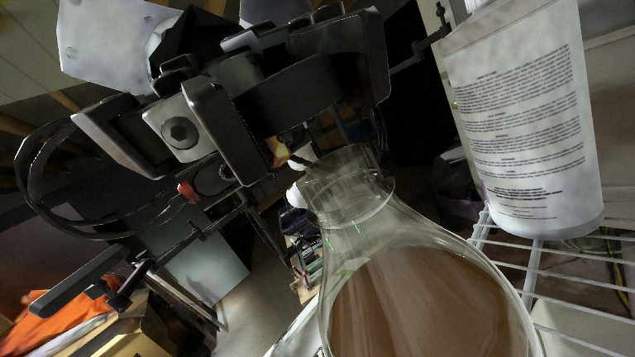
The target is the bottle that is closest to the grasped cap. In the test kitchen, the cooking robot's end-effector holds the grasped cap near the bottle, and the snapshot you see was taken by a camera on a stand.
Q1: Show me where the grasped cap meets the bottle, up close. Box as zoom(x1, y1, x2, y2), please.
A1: zoom(210, 40, 420, 250)
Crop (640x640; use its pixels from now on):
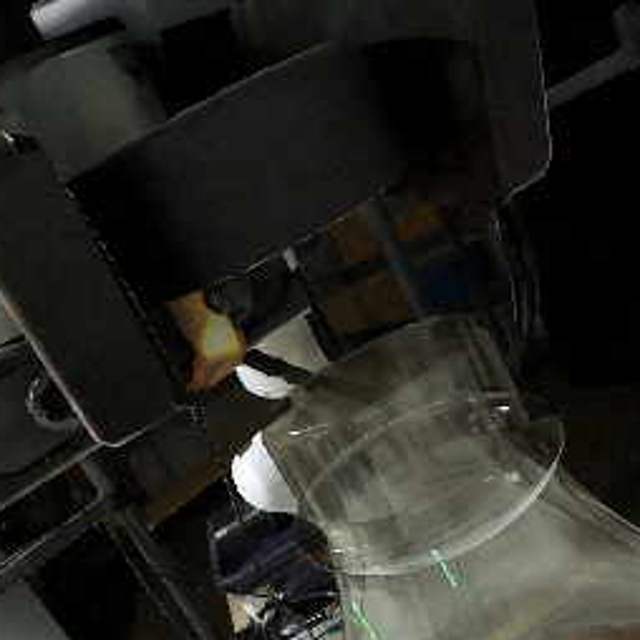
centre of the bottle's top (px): x=364, y=369
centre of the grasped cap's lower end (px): x=262, y=233
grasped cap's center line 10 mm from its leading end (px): x=211, y=131
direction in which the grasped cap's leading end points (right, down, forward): [0.42, 0.81, 0.42]
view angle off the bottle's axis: 77°
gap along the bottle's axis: 15.8 mm
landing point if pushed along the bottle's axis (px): x=337, y=372
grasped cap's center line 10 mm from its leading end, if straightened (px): x=209, y=134
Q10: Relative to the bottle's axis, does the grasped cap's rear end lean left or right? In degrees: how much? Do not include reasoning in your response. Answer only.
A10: right, 2°
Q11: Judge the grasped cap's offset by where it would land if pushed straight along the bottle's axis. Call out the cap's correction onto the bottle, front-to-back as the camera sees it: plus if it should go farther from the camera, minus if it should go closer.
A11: -4.4 mm
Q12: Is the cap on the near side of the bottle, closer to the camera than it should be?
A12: No
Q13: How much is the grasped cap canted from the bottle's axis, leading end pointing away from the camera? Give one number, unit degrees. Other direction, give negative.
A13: 8
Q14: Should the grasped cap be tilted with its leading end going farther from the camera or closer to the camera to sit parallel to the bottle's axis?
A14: closer
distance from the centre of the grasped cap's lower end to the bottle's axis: 5.1 mm
